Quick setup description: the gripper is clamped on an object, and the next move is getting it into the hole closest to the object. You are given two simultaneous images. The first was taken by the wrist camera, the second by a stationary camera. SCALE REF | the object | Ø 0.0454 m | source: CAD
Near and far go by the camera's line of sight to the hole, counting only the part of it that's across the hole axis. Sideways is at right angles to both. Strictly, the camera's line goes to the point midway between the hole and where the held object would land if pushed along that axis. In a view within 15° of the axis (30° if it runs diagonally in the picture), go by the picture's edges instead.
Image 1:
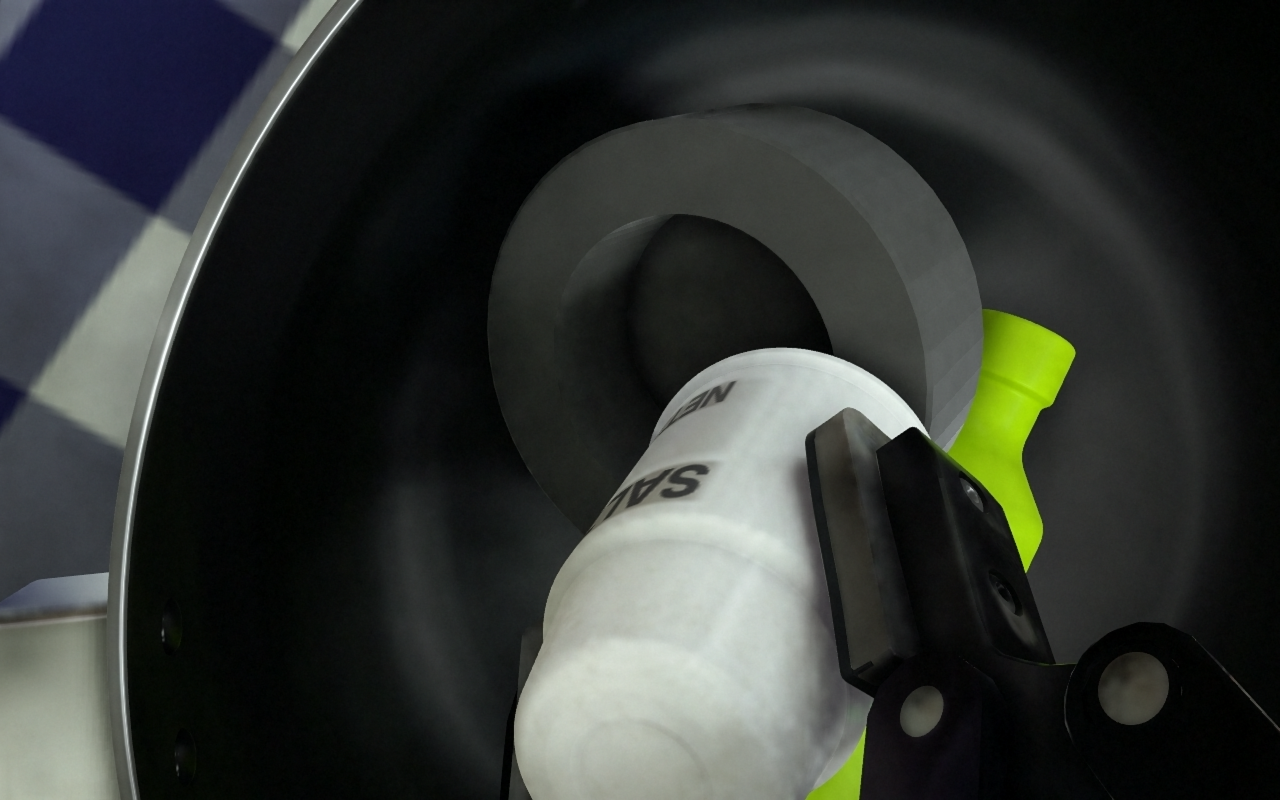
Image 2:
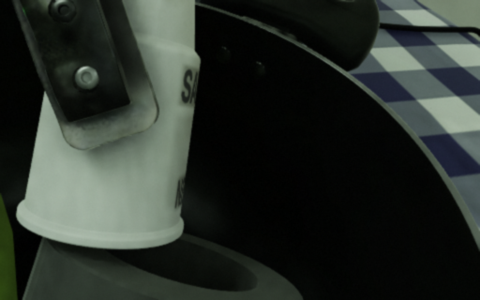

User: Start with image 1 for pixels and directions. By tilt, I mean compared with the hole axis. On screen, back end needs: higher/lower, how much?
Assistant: Higher, 8°
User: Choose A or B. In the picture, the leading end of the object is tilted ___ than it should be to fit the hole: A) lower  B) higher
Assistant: B
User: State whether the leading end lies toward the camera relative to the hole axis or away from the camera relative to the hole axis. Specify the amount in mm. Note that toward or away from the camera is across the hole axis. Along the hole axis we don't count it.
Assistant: Toward, 6 mm
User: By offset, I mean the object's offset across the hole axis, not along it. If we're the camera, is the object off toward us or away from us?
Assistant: toward us
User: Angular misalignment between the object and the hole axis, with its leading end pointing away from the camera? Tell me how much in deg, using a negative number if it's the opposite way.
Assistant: 6
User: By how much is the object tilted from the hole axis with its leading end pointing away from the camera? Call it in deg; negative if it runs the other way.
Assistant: 6
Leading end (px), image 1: (791, 489)
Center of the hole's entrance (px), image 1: (686, 372)
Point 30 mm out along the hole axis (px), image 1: (588, 430)
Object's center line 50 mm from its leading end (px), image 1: (698, 668)
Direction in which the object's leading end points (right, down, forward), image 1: [0.33, -0.34, 0.88]
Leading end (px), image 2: (103, 220)
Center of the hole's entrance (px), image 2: (179, 256)
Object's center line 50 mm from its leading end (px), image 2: (131, 45)
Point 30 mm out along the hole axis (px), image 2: (209, 163)
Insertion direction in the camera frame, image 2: [-0.30, 0.95, -0.02]
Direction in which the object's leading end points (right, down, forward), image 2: [-0.18, 0.98, 0.10]
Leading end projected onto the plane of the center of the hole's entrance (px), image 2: (97, 239)
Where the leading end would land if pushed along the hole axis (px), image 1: (805, 476)
